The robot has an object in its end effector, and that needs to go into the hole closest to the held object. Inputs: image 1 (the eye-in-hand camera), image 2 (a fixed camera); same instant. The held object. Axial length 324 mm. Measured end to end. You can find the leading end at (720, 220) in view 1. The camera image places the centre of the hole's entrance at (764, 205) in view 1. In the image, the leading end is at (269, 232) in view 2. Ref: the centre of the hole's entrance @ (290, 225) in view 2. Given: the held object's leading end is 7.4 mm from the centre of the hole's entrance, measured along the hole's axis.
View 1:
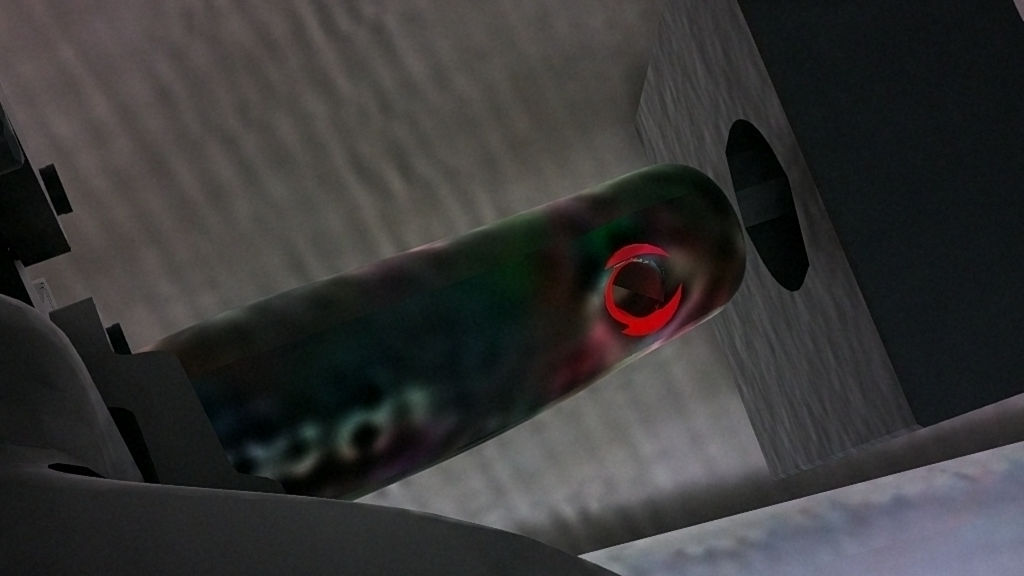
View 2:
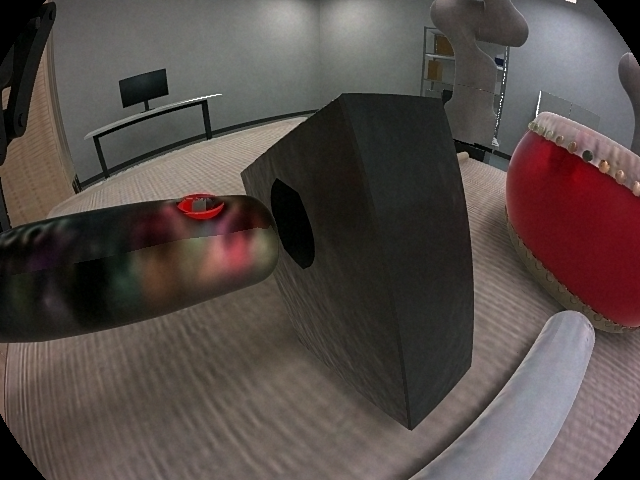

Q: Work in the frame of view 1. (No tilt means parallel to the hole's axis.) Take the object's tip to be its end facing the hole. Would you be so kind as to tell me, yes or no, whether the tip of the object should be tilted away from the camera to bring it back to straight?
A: No

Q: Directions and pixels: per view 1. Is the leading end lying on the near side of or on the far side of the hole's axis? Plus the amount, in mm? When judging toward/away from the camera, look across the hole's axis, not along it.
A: 0.1 mm to the near side
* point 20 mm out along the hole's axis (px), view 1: (644, 245)
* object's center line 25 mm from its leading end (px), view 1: (580, 285)
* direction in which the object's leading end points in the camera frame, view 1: [0.89, -0.40, 0.22]
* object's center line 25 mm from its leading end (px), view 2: (189, 252)
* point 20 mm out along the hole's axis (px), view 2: (231, 247)
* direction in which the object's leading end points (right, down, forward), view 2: [0.78, -0.22, 0.58]
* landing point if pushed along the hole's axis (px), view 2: (290, 224)
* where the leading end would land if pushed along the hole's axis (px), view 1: (765, 205)
